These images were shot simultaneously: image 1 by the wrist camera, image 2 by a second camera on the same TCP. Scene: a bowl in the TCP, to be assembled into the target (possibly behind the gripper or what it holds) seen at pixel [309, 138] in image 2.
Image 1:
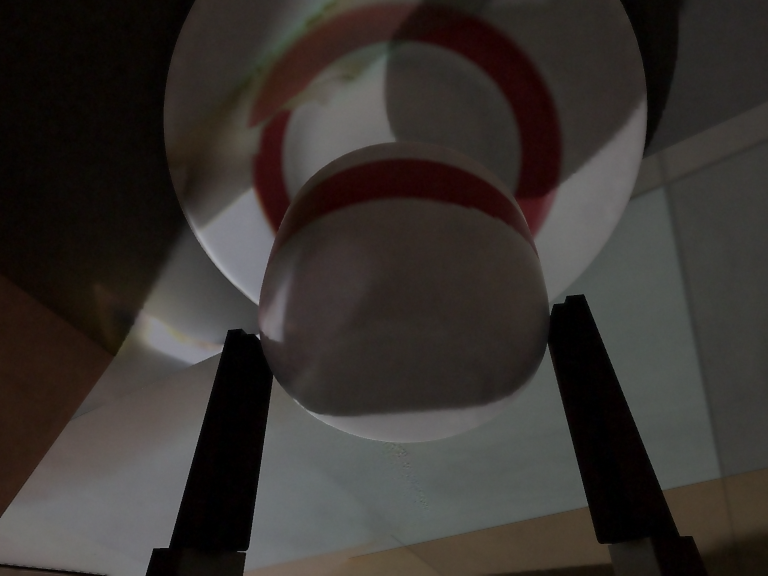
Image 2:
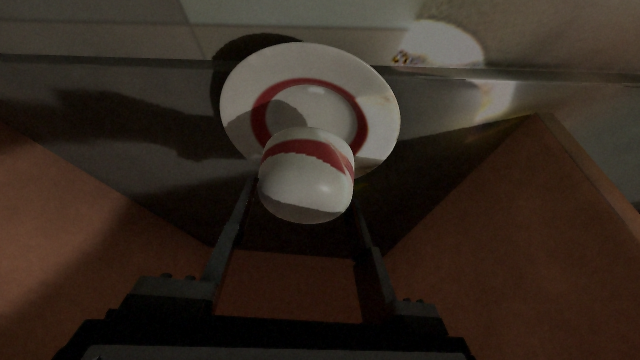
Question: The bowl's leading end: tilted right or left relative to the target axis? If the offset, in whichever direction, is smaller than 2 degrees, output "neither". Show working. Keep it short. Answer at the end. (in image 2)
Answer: Leading end at (309, 160)
50 mm back along its center line: (302, 212)
If it were straight, that would be at (301, 212)
The difference has a component of 1.4 px right
At about 1.36 px/mm, that's 1.4 / 1.36 = 1.0 mm
Its rear end leans asin(1.0 / 50) = 1° that way, so its leading end points left
Final answer: neither

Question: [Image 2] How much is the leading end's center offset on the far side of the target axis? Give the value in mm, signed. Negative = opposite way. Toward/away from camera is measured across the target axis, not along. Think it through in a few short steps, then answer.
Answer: Image 2: leading end at (309, 160), target at (309, 138)
Image 1: leading end at (402, 260), target at (401, 193)
Let g be the gap along the axis, d the offset away from image 2's camera, and s the offset to the right in image 2
s ≈ 2.5 mm
In image 2 it looks 18.3 mm out along the axis: 0.71 g + 0.7 d - 0.01 s = 18.3
In image 1 it looks 21.1 mm out along the axis: 0.42 g - 0.86 d + 0.29 s = 21.1
Solving: g = 33.2 mm, d = -7.5 mm
Final answer: -7.5
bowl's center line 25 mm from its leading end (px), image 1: (401, 312)
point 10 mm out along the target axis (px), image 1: (401, 205)
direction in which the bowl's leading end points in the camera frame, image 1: [0.04, -0.62, 0.78]
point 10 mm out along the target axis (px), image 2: (308, 146)
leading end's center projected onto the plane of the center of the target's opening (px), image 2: (312, 133)
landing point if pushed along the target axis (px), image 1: (401, 212)
